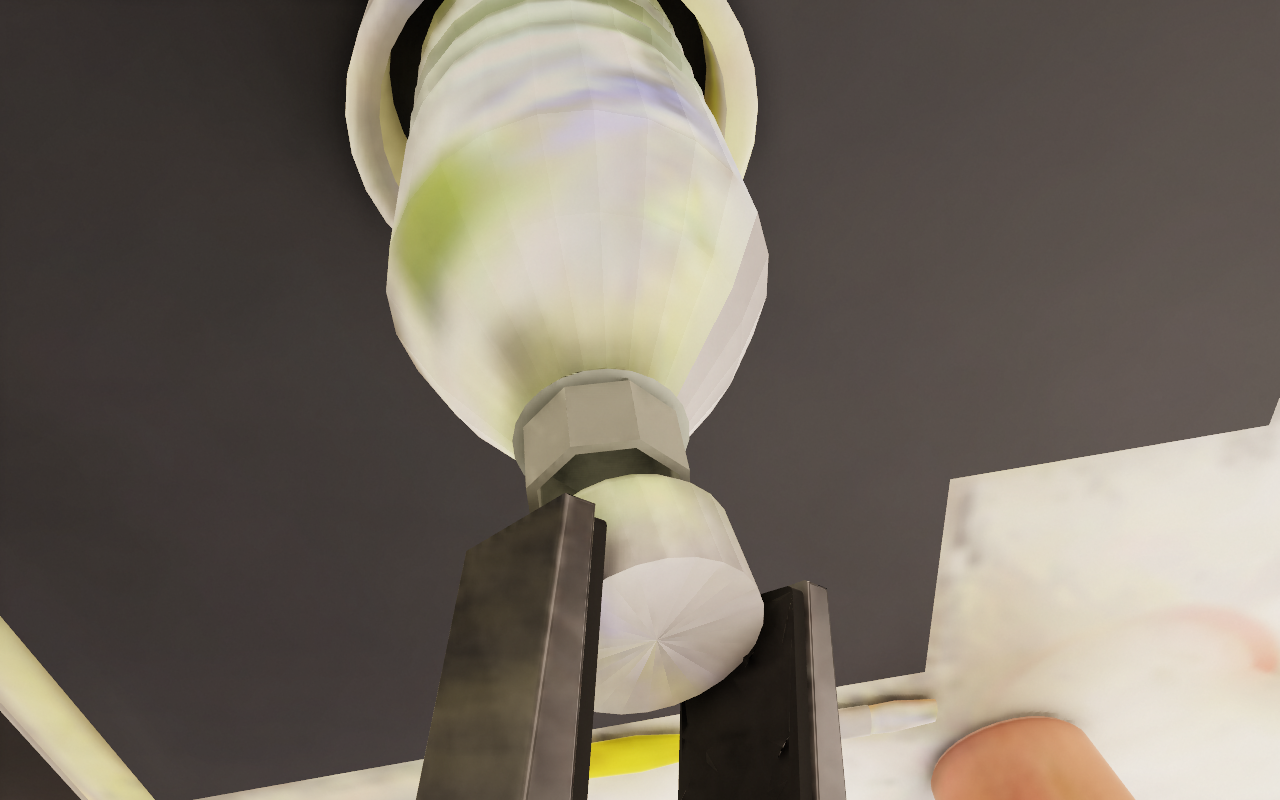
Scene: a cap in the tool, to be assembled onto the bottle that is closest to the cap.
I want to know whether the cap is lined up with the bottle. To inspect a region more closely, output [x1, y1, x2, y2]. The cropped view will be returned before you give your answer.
[410, 330, 770, 690]
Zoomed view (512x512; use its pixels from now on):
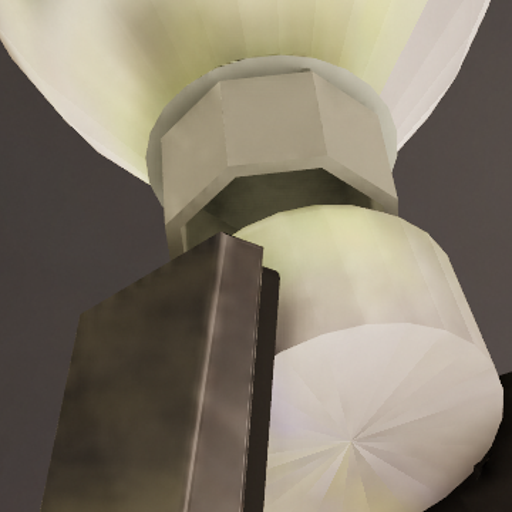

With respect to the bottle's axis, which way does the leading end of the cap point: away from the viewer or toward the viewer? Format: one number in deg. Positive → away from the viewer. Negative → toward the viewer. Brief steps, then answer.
Leading end at (305, 310)
10 mm back along its center line: (332, 387)
If it were straight, that would be at (317, 391)
The difference has a component of 1.7 px toward the viewer
At about 7.2 px/mm, that's 1.7 / 7.2 = 0.2 mm
Its rear end leans asin(0.2 / 10) = 1° that way, so its leading end points away from the viewer
Final answer: +1

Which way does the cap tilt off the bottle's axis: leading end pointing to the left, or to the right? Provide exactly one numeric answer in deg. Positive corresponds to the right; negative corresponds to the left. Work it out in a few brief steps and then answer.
Leading end at (305, 310)
10 mm back along its center line: (332, 387)
If it were straight, that would be at (317, 391)
The difference has a component of 15.6 px to the right
At about 11.13 px/mm, that's 15.6 / 11.13 = 1.4 mm
Its rear end leans asin(1.4 / 10) = 8° that way, so its leading end points to the left
Final answer: -8

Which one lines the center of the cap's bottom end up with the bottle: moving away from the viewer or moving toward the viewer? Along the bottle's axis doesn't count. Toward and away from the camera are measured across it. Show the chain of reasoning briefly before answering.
Leading end at (305, 310), bottle at (283, 247)
Gap along the axis ≈ 3.8 mm
Pushed straight on, it lands at (301, 281)
Its miss has a component of 36.0 px away from the viewer
Scale that way ≈ 7.31 px/mm
Offset = 36.0 / 7.31 = 4.9 mm
Final answer: Toward
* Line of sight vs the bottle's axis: 45°
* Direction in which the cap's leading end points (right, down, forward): [-0.25, -0.57, 0.78]
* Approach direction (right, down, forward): [-0.12, -0.62, 0.78]
